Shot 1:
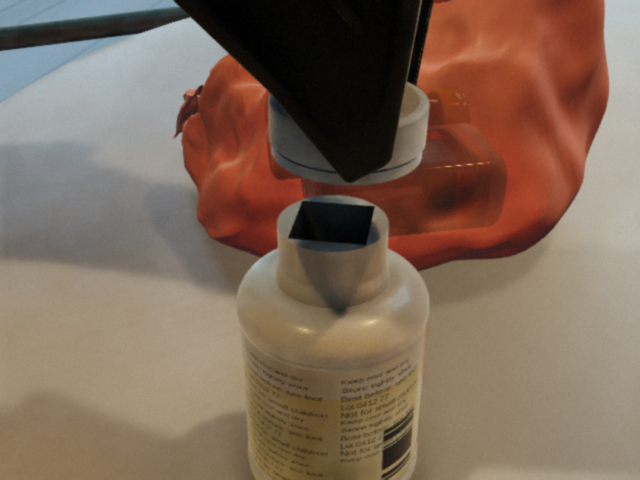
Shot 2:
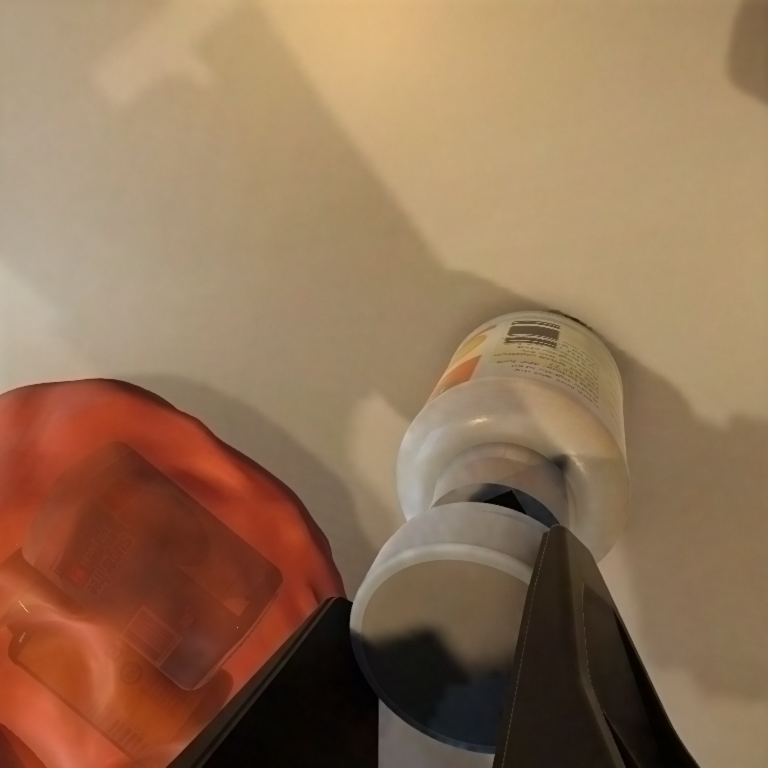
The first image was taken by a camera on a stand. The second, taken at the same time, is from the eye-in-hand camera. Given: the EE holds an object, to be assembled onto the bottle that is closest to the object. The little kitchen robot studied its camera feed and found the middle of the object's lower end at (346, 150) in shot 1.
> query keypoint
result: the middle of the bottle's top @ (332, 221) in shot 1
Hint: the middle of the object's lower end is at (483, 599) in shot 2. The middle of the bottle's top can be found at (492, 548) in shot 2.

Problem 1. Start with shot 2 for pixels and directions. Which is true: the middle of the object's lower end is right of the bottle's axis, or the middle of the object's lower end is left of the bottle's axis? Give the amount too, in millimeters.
Right, 0.6 mm

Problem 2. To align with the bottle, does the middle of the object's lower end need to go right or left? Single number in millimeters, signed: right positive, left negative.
-0.6

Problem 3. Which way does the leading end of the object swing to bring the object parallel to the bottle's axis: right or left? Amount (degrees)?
Left, 1°

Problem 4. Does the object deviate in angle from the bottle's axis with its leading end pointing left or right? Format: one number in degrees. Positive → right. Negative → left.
1

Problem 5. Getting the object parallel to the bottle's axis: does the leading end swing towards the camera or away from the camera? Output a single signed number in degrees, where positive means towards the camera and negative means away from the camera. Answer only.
1

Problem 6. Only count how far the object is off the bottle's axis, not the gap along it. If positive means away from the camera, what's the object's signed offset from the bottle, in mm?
-6.2 mm

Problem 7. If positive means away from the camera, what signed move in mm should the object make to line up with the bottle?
+6.2 mm
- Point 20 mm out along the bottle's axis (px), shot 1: (332, 156)
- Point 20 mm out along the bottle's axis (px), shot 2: (477, 610)
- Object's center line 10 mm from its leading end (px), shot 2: (472, 637)
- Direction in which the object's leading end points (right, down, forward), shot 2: [0.30, -0.33, 0.89]
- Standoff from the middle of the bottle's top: 24.1 mm
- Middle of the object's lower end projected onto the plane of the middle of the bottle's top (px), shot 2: (501, 525)
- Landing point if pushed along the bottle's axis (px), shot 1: (345, 231)

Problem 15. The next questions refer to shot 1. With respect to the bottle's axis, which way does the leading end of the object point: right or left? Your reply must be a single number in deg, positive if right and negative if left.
-2

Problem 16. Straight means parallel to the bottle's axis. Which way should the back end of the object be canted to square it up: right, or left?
It should be canted left.
